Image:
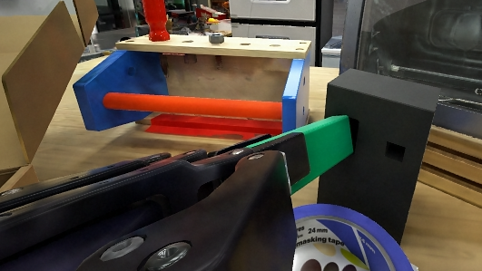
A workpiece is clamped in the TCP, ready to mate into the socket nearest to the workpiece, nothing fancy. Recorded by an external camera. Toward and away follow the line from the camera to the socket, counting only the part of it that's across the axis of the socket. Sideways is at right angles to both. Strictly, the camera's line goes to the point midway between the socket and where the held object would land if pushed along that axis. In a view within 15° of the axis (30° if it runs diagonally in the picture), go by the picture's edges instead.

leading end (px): (342, 134)
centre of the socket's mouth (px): (345, 134)
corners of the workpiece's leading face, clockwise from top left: (331, 116), (348, 115), (353, 153), (336, 152)
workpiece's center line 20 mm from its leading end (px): (329, 140)
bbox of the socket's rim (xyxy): [333, 113, 359, 155]
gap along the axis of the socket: 0.36 cm
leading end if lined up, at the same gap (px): (344, 136)
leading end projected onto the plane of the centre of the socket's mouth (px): (344, 132)
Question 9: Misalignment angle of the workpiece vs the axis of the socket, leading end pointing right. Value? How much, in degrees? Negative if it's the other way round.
+10
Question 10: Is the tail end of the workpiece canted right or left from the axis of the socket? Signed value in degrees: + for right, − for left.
-10
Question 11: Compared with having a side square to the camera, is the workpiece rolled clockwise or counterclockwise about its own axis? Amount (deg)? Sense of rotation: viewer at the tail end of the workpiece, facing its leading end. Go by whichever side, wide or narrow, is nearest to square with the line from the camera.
23° clockwise
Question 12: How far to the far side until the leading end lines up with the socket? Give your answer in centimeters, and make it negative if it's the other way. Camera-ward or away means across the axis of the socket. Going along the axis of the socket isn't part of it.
+0.06
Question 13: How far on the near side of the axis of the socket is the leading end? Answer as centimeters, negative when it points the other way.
+0.06
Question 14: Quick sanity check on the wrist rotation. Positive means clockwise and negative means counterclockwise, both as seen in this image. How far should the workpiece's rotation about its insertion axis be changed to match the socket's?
21°
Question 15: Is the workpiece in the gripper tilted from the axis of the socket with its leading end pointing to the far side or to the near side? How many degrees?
9° to the far side
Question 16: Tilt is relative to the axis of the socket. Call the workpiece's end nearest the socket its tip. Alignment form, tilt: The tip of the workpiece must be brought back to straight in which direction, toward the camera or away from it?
The tip must be brought back 9° toward the camera.
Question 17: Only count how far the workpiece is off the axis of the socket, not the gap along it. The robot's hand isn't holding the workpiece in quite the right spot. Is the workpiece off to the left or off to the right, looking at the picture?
It's off to the left.
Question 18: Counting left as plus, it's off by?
2.3 mm
